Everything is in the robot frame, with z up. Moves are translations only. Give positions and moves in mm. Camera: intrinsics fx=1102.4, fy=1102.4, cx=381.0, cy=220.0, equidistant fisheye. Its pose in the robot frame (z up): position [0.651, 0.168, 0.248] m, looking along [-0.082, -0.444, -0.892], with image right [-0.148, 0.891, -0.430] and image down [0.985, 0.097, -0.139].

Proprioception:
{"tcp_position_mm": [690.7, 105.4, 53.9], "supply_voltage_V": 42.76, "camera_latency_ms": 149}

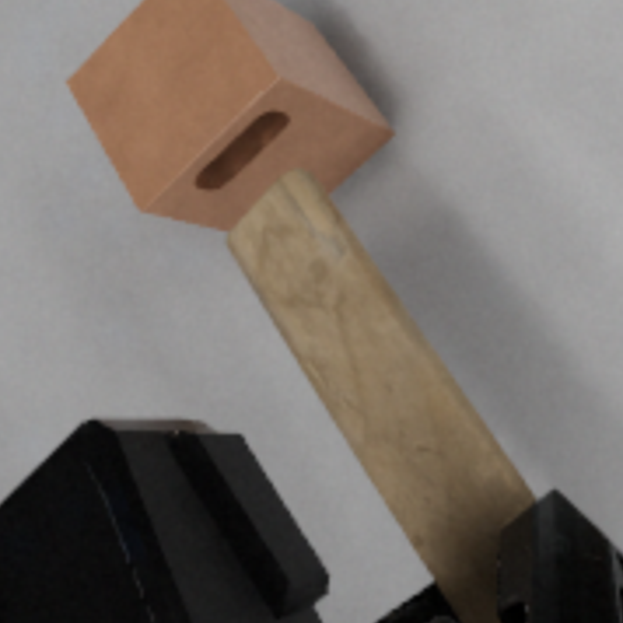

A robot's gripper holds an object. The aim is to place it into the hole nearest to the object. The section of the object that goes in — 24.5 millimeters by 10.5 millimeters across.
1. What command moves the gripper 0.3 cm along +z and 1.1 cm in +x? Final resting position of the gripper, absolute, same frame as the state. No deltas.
[701.7, 105.4, 56.9]

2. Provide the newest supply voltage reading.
42.76 V
